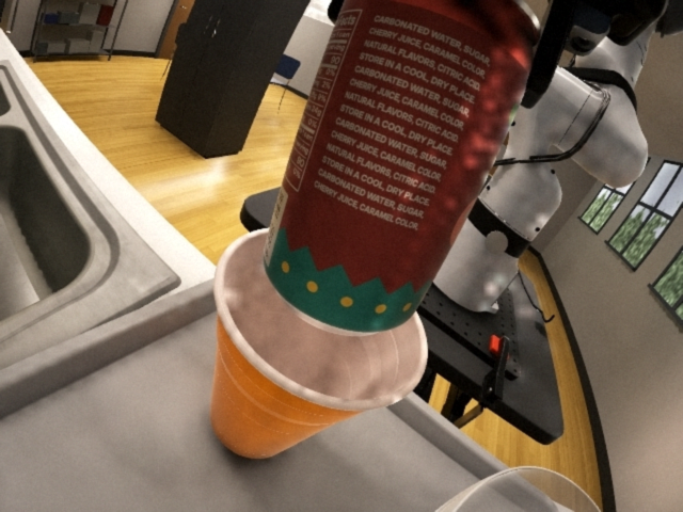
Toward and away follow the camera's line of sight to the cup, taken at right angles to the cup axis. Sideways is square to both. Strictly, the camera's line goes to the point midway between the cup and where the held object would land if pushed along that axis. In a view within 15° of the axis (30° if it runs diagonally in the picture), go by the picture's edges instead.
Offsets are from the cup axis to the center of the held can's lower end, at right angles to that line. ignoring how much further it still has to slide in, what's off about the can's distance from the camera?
it's too close

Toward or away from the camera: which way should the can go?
Away from the camera

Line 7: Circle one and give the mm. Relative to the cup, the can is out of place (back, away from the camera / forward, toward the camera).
Forward, toward the camera, 4 mm

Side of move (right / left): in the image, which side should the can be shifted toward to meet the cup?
Right

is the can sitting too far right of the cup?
no

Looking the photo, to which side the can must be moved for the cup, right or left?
Right

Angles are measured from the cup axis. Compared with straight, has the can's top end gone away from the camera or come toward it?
Away

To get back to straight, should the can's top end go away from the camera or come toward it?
Toward

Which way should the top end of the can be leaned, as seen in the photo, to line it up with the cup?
Right
